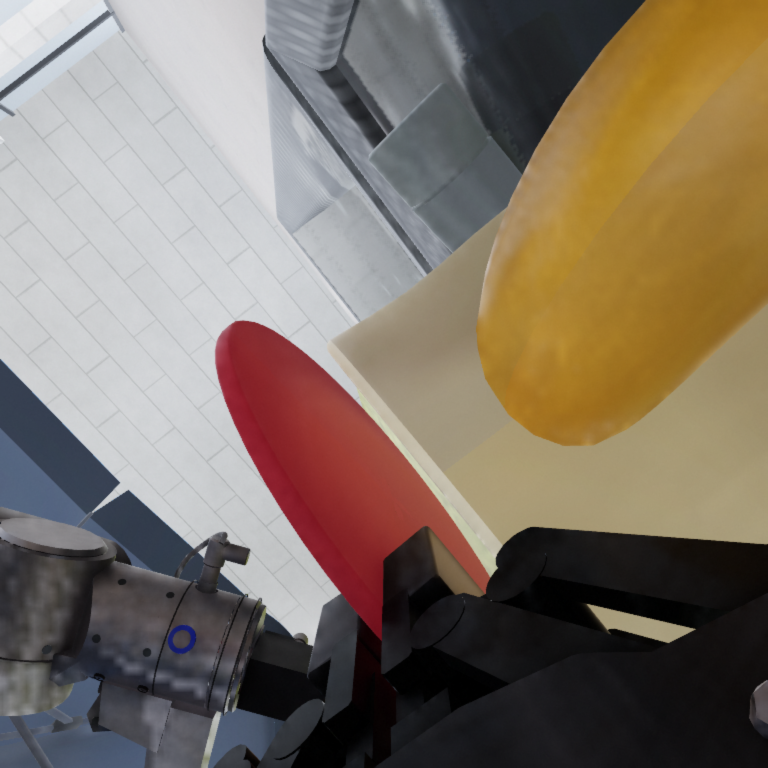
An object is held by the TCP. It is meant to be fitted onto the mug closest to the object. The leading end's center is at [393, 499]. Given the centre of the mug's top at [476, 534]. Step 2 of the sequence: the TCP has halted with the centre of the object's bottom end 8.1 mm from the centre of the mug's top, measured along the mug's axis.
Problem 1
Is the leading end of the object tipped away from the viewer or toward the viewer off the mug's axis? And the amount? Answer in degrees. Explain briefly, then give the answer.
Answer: Leading end at [393, 499]
10 mm back along its center line: [353, 530]
If it were straight, that would be at [352, 532]
The difference has a component of 1.1 px away from the viewer
At about 0.79 px/mm, that's 1.1 / 0.79 = 1.4 mm
Its rear end leans asin(1.4 / 10) = 8° that way, so its leading end points toward the viewer
=> Toward, 8°
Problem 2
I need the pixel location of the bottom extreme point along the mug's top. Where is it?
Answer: [646, 746]
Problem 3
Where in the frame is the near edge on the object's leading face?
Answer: [321, 528]
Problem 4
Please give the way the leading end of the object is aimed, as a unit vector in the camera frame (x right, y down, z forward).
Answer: [0.77, -0.63, -0.11]
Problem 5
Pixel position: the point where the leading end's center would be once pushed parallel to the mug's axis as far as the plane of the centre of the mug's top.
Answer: [425, 472]
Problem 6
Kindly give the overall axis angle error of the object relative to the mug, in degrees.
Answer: 8°
